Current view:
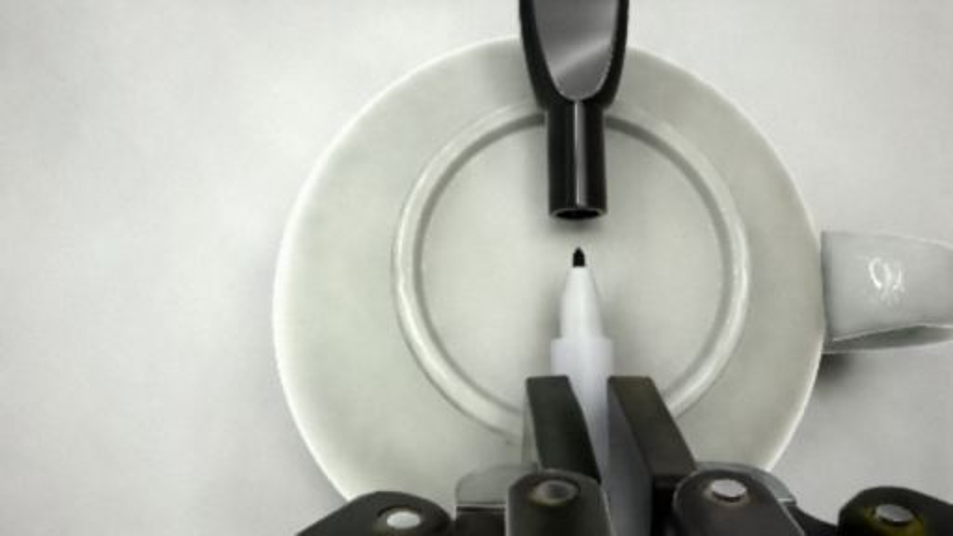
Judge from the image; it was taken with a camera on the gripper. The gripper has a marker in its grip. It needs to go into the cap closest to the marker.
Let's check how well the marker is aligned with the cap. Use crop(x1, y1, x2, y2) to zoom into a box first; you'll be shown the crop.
crop(430, 120, 720, 410)
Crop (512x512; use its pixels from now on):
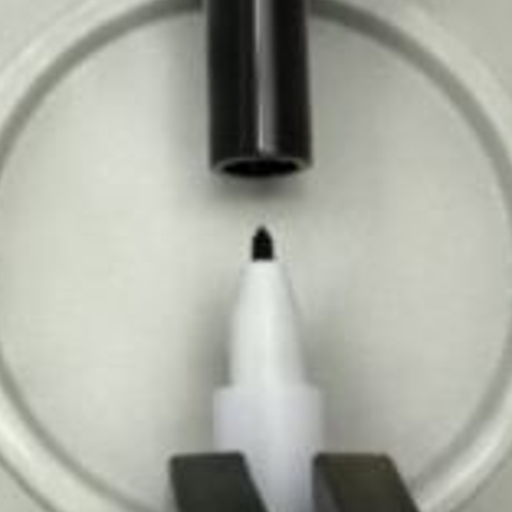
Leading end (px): (261, 224)
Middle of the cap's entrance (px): (260, 167)
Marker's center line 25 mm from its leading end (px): (270, 487)
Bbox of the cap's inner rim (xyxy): [222, 158, 299, 176]
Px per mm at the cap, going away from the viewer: 2.4
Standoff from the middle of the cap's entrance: 5.9 mm
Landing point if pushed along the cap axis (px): (259, 163)
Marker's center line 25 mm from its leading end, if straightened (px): (268, 487)

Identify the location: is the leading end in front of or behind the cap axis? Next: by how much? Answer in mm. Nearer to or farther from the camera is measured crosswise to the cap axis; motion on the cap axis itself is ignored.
In front, 1.8 mm
